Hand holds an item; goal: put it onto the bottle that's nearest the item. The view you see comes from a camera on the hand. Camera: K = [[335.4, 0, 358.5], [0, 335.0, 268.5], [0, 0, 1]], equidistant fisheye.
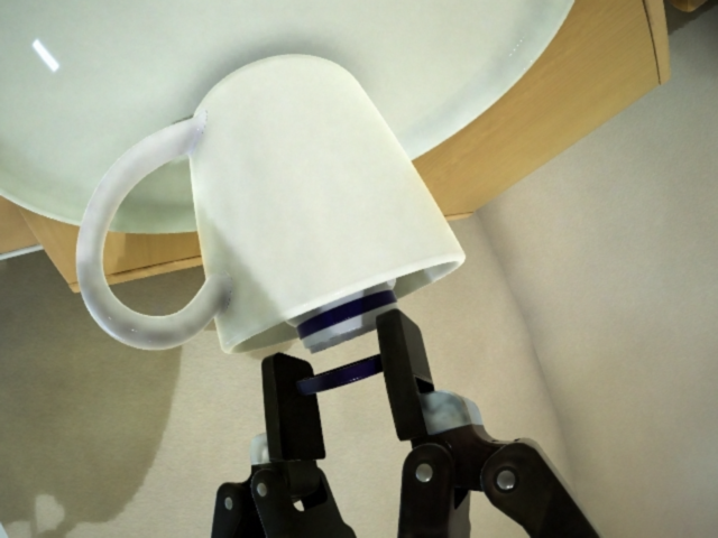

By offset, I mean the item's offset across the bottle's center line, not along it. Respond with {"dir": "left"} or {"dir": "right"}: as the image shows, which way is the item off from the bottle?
{"dir": "left"}

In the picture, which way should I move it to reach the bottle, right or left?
right

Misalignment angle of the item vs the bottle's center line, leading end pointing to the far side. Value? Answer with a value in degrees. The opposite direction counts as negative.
2

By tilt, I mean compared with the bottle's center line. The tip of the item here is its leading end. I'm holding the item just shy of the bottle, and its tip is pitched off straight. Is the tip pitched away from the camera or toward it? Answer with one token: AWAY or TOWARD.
AWAY

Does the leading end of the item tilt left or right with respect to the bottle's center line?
right
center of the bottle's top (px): (355,337)
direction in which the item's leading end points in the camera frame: [-0.32, -0.92, 0.23]
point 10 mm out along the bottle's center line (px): (365,362)
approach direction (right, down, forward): [-0.37, -0.91, 0.19]
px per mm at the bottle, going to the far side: 0.1
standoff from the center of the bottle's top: 8 mm
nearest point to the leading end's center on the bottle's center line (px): (363,357)
